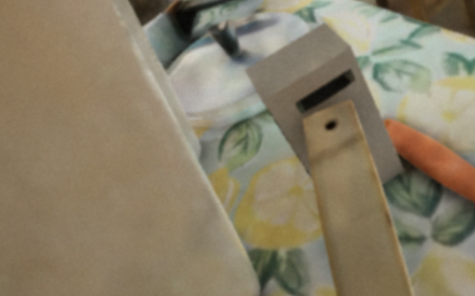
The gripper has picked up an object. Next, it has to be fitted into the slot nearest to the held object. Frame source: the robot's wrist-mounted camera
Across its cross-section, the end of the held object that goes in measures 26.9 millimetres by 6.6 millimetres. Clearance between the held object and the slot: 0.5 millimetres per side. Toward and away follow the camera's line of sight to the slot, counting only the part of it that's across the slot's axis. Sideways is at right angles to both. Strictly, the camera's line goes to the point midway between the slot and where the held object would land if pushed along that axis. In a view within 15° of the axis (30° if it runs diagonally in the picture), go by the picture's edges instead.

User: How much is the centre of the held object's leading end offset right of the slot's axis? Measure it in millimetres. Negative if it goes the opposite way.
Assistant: -5.7

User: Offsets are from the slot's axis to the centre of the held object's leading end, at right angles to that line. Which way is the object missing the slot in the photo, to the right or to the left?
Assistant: It's missing it to the left.

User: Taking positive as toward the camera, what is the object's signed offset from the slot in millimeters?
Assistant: -5.4 mm

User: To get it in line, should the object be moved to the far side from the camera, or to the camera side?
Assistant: To the camera side, 5.4 mm.

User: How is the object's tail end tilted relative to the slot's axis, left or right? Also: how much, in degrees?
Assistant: left, 15°

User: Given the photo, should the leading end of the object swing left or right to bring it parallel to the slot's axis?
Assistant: left

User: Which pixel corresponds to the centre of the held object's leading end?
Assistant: (327, 111)

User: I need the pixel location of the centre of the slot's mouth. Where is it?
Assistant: (326, 91)

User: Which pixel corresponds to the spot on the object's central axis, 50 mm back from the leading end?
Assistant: (349, 193)

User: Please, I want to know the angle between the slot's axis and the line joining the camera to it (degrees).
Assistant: 39°

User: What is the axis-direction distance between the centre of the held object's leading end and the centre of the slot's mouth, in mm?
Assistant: 6.2 mm

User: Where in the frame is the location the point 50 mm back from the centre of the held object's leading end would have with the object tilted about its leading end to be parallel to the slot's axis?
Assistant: (376, 176)

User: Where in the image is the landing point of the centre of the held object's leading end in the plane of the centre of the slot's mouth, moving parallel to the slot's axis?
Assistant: (322, 105)
